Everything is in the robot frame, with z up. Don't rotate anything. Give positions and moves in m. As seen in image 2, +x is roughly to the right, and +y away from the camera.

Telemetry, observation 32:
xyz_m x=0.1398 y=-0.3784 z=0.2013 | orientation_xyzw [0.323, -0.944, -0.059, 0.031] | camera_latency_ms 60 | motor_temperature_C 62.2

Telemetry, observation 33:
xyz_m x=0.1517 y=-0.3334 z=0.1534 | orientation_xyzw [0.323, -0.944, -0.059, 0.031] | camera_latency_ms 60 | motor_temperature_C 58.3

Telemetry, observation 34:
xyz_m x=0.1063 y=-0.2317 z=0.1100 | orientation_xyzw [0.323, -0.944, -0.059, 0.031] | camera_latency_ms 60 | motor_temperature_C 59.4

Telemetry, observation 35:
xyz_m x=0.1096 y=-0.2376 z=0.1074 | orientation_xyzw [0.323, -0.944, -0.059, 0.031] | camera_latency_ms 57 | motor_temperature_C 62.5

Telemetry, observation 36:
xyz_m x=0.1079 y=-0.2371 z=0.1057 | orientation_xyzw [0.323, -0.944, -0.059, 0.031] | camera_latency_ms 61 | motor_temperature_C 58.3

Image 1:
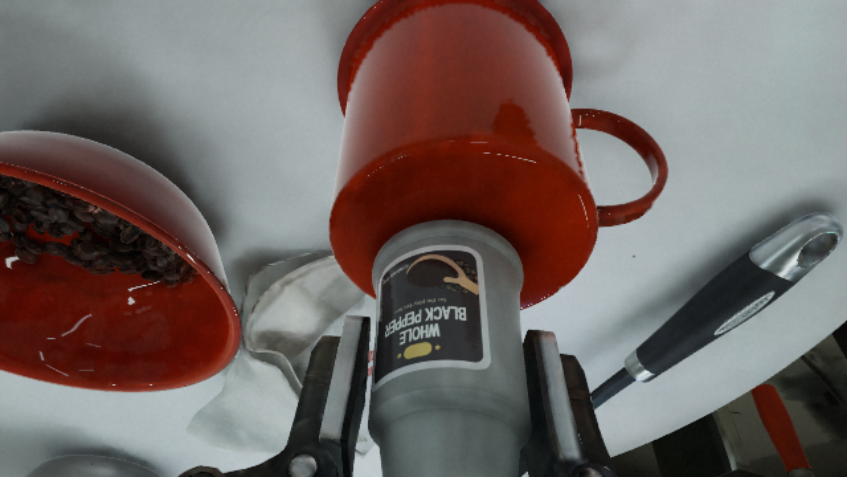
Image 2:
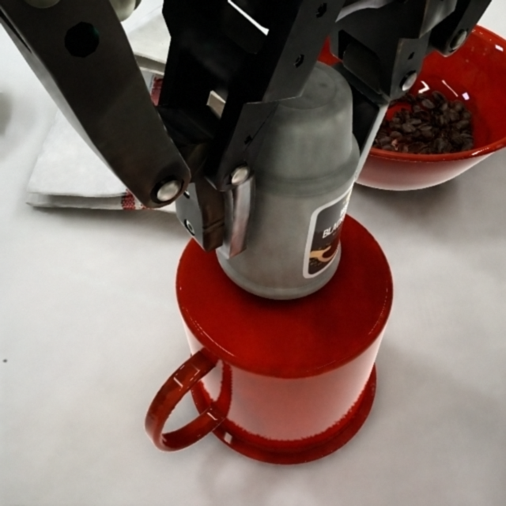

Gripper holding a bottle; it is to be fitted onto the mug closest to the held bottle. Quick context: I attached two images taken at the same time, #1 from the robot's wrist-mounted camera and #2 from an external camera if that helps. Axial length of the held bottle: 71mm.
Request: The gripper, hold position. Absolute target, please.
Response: x=0.1079 y=-0.2371 z=0.1057
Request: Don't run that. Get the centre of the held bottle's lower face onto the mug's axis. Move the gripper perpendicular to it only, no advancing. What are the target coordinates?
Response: x=0.1103 y=-0.2457 z=0.1057
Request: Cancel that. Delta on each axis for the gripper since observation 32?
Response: x=-0.0319 y=0.1413 z=-0.0956
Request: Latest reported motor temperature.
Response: 58.3 C
